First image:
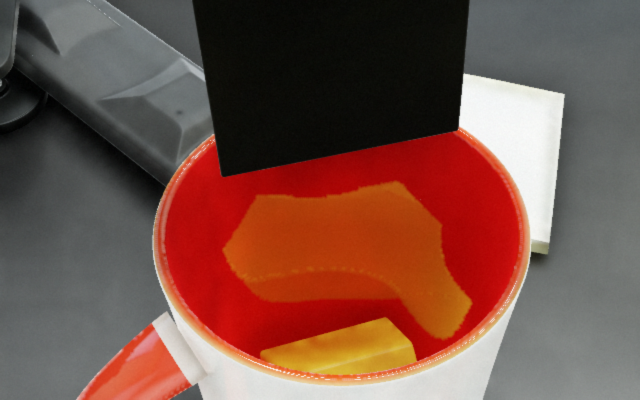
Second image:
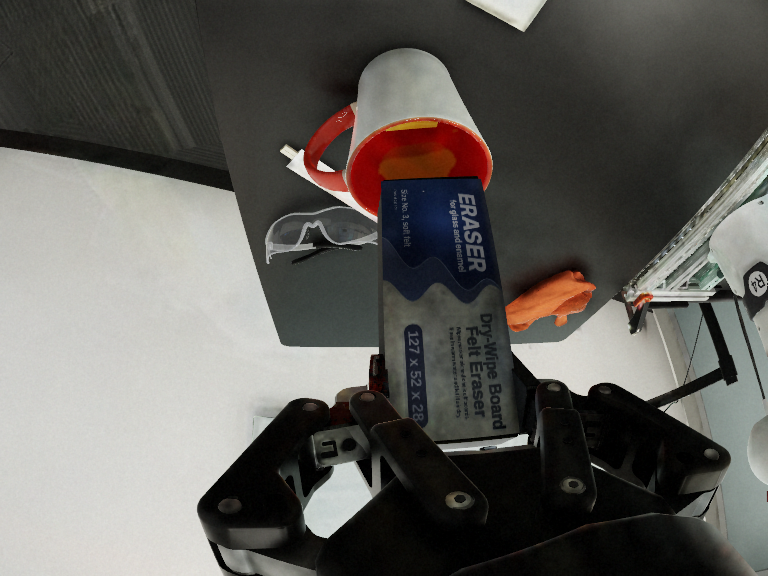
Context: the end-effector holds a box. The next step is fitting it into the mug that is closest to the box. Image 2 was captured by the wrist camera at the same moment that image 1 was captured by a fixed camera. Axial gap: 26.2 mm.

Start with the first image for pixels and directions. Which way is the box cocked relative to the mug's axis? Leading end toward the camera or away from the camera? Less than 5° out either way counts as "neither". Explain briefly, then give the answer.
If it were straight, the box would be seen about 45° from end-on
It's seen about 44° from end-on
Its back end leans 45 - 44 = 1° toward the camera, so its leading end points away from the camera
So: neither

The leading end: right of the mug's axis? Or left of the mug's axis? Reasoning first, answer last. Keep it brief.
Leading end at [326, 110], mug at [341, 223]
Gap along the axis ≈ 26.2 mm
Pushed straight in, it lands at [327, 187]
Its miss has a component of 12.6 px left
Scale that way ≈ 4.15 px/mm
Offset = 12.6 / 4.15 = 3.0 mm
So: Left

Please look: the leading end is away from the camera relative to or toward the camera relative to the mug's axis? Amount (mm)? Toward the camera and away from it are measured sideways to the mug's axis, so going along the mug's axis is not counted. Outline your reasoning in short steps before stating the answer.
The first image: leading end at [326, 110], mug at [341, 223]
The second image: leading end at [426, 195], mug at [420, 177]
Let g be the gap along the axis, d the offset away from the first image's camera, and s the offset to the right in the first image
s ≈ -3.0 mm
In the first image it looks 25.7 mm out along the axis: 0.64 g + 0.77 d + 0.01 s = 25.7
In the second image it looks 9.7 mm out along the axis: 0.69 g - 0.67 d + 0.27 s = 9.7
Solving: g = 26.4 mm, d = 11.5 mm
So: Away, 11.5 mm

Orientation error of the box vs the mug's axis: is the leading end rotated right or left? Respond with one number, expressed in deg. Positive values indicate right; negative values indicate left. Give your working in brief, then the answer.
Leading end at [326, 110]
30 mm back along its center line: [325, 10]
If it were straight, that would be at [323, 7]
The difference has a component of 1.6 px right
At about 4.81 px/mm, that's 1.6 / 4.81 = 0.3 mm
Its back end leans asin(0.3 / 30) = 1° that way, so its leading end points left
So: -1
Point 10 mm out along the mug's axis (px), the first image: [340, 195]
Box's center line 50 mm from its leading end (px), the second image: [438, 275]
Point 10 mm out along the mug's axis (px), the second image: [422, 189]
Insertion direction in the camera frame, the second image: [-0.05, -0.86, 0.51]
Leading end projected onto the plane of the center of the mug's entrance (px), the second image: [420, 163]

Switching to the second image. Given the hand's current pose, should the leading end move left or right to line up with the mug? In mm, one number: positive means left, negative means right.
1.6

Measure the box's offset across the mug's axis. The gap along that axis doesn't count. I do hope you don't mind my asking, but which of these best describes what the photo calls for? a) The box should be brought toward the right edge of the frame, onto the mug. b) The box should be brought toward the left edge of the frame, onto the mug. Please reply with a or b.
b
